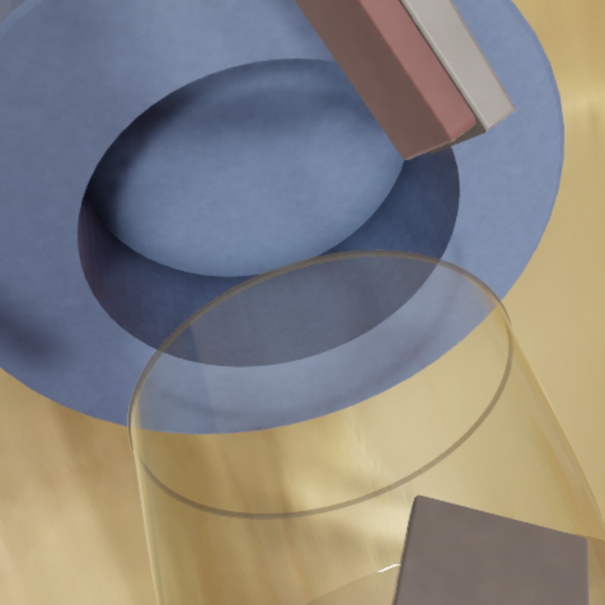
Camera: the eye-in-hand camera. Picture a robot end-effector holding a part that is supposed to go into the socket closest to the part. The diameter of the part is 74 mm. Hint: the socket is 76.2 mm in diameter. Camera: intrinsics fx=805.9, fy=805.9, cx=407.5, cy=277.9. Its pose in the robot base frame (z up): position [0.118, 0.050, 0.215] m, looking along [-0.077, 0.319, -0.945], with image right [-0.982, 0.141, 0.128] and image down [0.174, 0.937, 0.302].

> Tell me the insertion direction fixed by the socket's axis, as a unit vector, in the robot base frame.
[0.15, -0.44, -0.89]

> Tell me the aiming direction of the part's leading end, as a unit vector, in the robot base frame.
[0.14, -0.44, -0.89]

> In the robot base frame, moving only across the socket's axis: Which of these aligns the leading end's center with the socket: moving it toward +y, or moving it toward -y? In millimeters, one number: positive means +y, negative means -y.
-15

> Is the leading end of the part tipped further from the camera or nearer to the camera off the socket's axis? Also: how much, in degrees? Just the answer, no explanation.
0°

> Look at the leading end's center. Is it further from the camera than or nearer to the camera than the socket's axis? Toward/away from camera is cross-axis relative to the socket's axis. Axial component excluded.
Further

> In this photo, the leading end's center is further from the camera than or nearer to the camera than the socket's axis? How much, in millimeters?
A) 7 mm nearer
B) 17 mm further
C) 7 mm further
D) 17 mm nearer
B

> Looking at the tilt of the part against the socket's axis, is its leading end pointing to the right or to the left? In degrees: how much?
Right, 1°

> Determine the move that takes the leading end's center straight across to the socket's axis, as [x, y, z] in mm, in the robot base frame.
[0.0, -15.5, 7.6]

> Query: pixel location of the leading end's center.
(332, 400)

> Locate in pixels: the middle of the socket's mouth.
(282, 234)

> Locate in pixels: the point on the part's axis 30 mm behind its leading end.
(377, 538)

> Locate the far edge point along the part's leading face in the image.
(366, 496)

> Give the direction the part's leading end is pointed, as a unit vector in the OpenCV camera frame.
[-0.31, -0.65, 0.69]

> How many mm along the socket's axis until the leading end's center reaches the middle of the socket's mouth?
30 mm

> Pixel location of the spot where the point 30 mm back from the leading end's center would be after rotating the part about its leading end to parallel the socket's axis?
(379, 538)

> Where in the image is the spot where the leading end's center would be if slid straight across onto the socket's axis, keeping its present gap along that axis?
(319, 340)

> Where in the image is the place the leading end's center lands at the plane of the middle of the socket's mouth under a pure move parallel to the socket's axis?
(296, 294)
